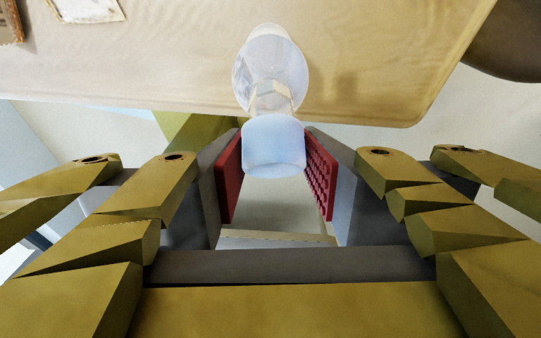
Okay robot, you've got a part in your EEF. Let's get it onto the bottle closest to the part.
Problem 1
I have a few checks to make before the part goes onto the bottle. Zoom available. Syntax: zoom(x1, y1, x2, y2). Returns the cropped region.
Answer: zoom(200, 70, 340, 210)
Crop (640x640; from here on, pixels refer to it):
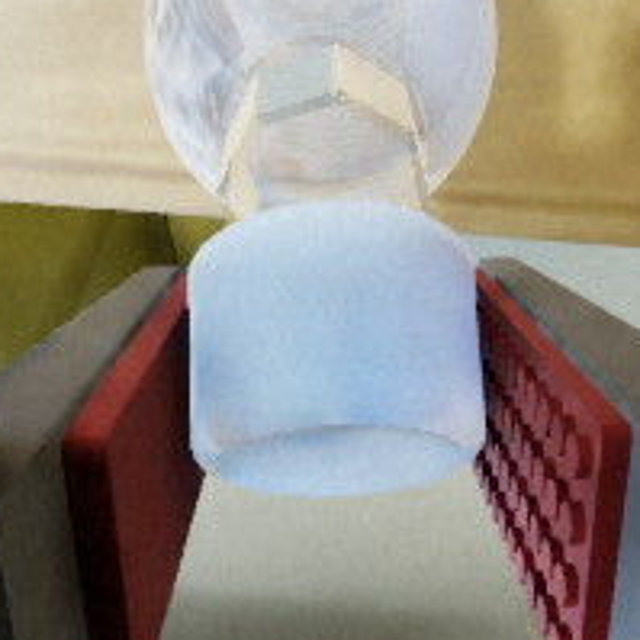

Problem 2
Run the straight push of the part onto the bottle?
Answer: No. Swing the part's back end 33° to the near side, pivoting on its leading end. Shift the part 3.3 mm to the near side. Then slide it straight on.

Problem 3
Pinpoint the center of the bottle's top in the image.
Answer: (326, 204)

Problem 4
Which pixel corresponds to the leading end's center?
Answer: (330, 274)

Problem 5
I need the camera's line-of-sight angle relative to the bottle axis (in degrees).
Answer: 24

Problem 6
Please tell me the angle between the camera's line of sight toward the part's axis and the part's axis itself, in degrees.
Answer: 61

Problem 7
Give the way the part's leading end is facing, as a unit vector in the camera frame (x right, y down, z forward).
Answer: [-0.04, -0.96, 0.29]

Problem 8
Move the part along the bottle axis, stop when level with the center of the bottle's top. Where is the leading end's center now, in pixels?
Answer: (329, 229)

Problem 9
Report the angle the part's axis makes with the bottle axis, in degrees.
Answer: 33
